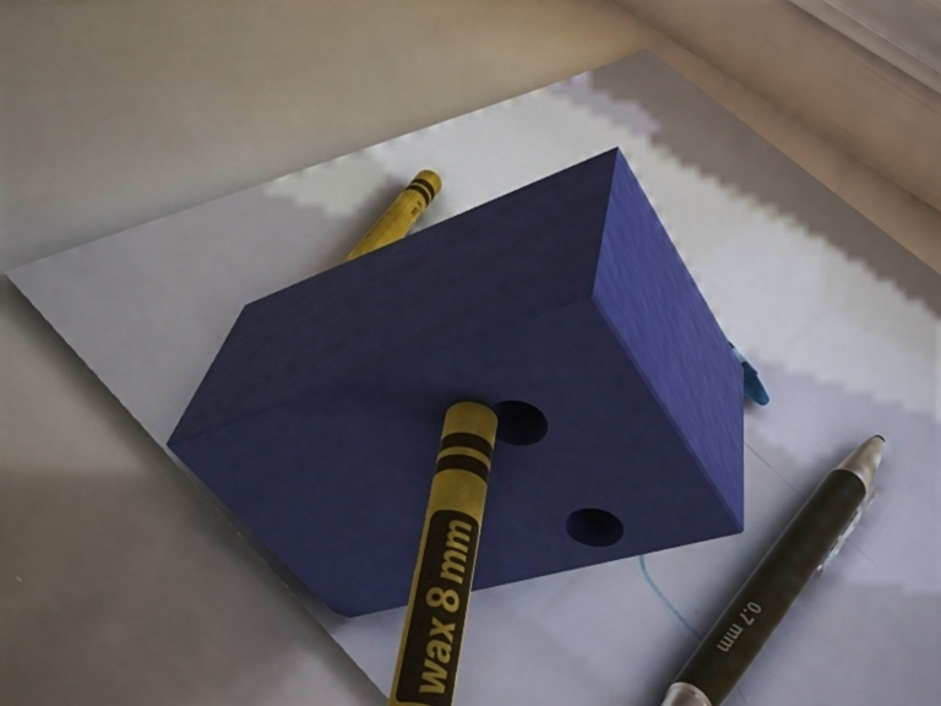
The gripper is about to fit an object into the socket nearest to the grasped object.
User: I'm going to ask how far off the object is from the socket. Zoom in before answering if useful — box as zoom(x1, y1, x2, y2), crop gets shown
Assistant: zoom(360, 350, 660, 650)
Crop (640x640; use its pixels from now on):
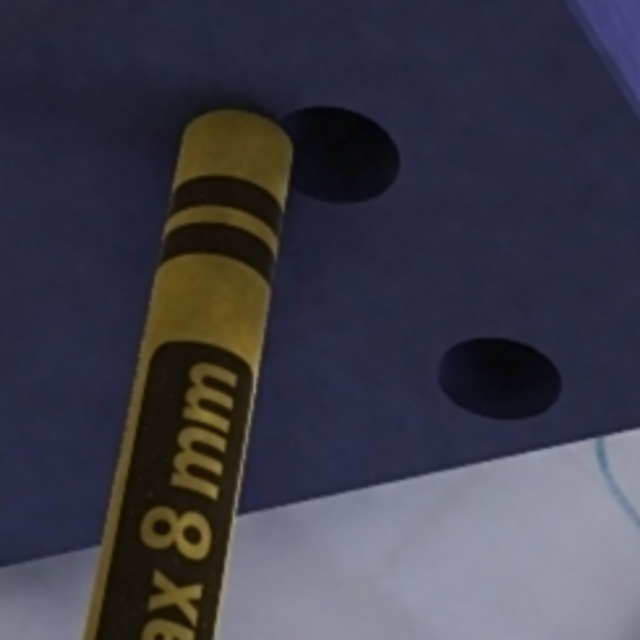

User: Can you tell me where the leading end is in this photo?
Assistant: (238, 140)

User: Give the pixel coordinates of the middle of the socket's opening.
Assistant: (333, 155)

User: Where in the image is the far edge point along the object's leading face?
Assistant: (231, 172)

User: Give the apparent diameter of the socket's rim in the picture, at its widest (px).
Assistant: 135 px

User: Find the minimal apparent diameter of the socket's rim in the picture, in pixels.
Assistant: 94 px

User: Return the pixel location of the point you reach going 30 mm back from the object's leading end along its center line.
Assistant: (172, 510)

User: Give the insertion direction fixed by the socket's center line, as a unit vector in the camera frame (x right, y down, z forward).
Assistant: [0.19, -0.65, 0.74]

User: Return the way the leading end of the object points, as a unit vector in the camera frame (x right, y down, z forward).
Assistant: [0.14, -0.75, 0.64]

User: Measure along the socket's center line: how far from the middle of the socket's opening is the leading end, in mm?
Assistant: 1 mm

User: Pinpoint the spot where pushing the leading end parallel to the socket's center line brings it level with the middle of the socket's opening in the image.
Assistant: (240, 134)

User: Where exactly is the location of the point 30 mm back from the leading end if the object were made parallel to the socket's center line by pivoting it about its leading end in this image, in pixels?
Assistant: (148, 472)

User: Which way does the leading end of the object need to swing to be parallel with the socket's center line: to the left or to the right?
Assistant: right

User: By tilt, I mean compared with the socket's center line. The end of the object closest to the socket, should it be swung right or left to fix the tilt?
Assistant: It should be swung right.

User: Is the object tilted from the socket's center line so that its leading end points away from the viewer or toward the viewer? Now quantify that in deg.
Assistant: toward, 7°
